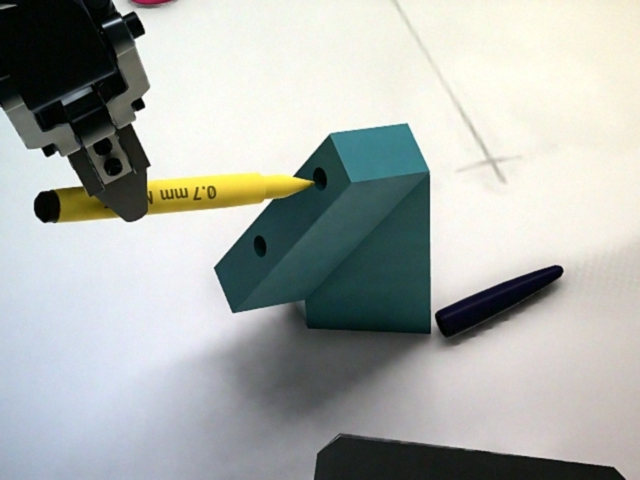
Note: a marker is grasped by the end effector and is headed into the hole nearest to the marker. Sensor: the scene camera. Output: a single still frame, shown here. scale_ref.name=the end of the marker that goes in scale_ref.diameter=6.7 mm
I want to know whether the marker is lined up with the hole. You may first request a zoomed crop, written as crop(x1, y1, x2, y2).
crop(240, 120, 350, 230)
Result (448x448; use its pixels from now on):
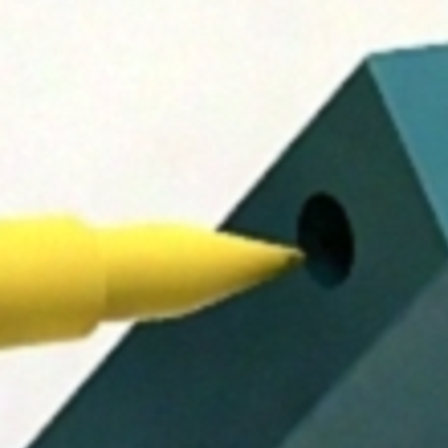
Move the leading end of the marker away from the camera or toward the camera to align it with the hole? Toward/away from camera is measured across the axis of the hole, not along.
Toward
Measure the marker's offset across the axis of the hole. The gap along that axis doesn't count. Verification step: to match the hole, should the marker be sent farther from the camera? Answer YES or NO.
NO
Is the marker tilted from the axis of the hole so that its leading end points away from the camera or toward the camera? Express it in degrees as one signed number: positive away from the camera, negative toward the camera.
-1.4
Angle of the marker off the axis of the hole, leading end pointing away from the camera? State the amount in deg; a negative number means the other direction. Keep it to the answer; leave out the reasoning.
-1.4
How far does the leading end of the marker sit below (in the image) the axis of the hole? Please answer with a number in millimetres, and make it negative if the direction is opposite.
+1.1
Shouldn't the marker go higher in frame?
Yes
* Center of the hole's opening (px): (325,240)
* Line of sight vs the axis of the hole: 54.8°
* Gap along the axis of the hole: 1.5 mm
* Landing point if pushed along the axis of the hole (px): (319,255)
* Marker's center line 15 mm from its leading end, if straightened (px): (150,280)
